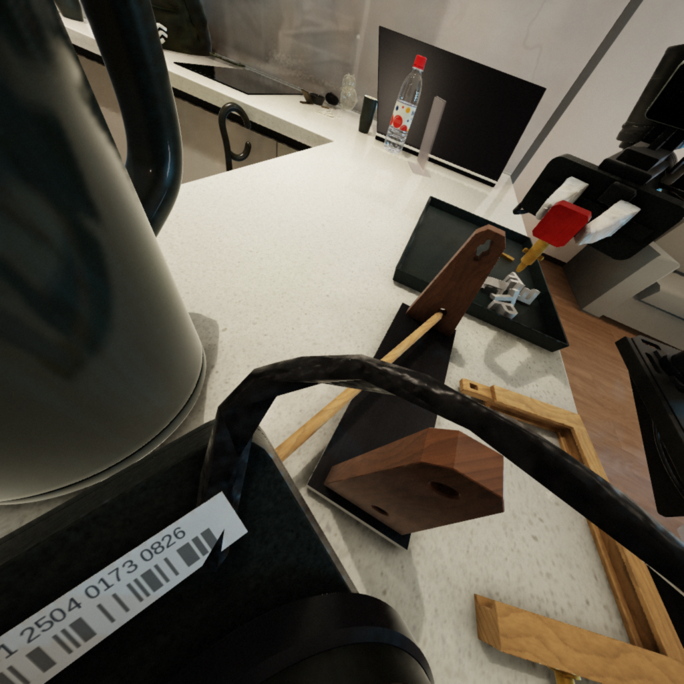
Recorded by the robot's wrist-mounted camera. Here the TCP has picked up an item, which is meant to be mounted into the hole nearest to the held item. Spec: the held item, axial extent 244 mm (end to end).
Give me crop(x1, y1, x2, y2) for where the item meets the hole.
crop(370, 260, 470, 360)
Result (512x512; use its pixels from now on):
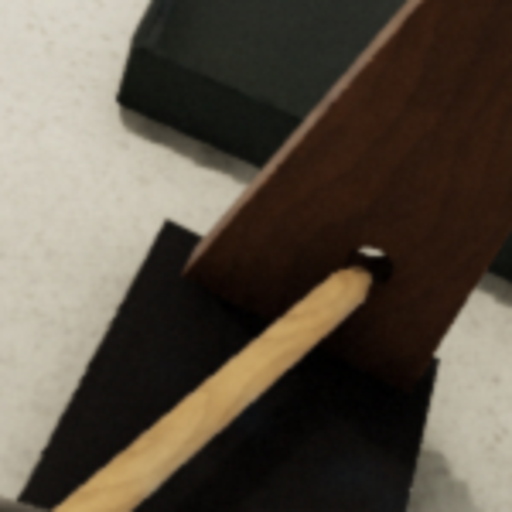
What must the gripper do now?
Swing the item's tail end 16° to the right and 7° away from the viewer, pivoting on its leading end. Move the item 0.0008 m to the right. Then guide it straight in.
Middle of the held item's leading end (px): (358, 278)
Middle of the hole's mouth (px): (366, 267)
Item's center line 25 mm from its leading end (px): (303, 326)
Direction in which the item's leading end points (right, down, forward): [0.68, -0.45, 0.58]
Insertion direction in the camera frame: [0.44, -0.64, 0.63]
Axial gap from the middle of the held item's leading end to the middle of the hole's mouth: 0.0043 m
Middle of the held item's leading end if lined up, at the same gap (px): (363, 279)
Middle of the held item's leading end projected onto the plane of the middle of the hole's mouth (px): (362, 266)
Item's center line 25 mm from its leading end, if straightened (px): (335, 351)
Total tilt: 18°
